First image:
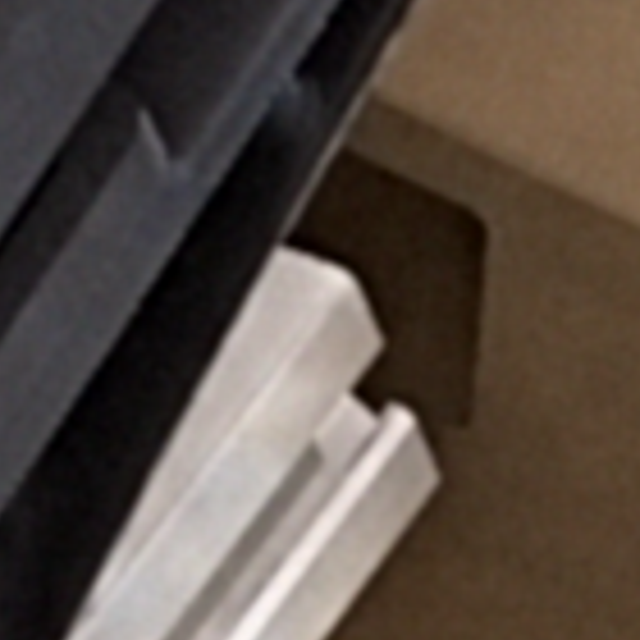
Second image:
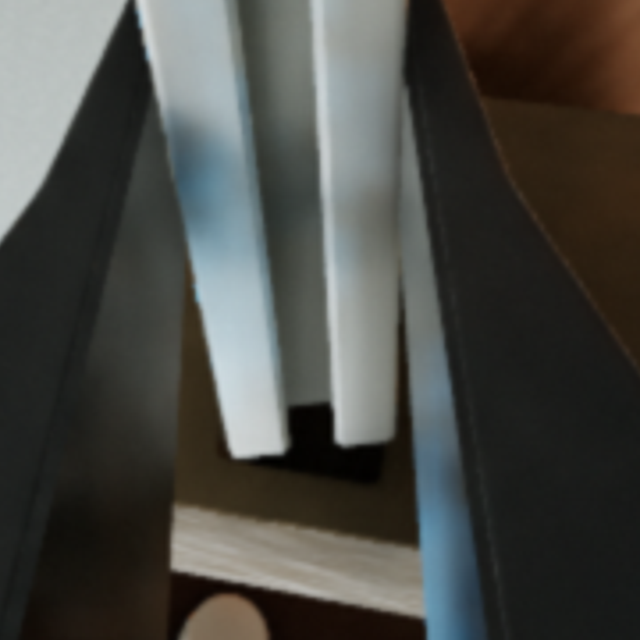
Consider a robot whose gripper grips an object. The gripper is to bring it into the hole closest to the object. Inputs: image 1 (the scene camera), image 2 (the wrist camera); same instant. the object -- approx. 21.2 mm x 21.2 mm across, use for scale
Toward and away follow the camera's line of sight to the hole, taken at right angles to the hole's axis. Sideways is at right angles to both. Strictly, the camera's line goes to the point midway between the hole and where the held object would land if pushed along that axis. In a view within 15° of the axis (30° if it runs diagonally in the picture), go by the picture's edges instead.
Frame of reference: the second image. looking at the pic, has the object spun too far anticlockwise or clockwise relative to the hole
anticlockwise
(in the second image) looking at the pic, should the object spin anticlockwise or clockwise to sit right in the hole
clockwise
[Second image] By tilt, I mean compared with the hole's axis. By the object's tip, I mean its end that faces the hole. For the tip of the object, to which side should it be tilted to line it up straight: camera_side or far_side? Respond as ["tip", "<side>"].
["tip", "far_side"]
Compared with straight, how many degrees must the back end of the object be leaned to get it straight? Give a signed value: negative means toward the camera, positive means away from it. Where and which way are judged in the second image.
-5°
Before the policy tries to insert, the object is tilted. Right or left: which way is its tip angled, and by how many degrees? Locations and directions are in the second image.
Left, 6 degrees
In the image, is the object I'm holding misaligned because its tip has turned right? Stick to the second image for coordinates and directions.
No
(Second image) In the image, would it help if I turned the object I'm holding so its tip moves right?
Yes
